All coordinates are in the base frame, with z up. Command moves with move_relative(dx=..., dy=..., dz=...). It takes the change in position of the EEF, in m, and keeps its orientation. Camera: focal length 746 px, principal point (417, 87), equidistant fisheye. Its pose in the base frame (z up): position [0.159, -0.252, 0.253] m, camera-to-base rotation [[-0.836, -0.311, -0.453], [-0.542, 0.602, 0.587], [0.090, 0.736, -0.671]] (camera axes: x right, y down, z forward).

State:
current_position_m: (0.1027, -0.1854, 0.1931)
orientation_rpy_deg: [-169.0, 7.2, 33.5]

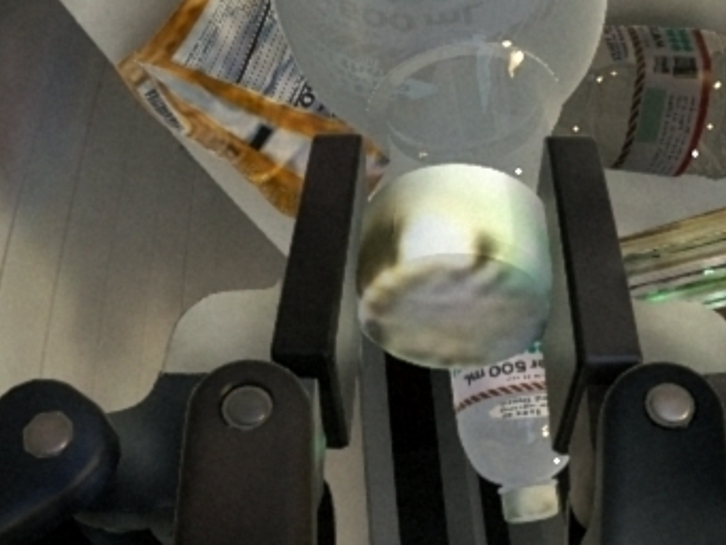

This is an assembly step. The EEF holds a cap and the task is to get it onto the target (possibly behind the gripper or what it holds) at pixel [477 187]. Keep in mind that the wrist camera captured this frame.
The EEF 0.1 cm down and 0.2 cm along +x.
move_relative(dx=0.0020, dy=0.0000, dz=-0.0010)

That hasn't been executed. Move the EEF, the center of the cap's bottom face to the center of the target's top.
move_relative(dx=-0.0014, dy=-0.0047, dz=-0.0060)

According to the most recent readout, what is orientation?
[-169.0, 7.2, 33.5]
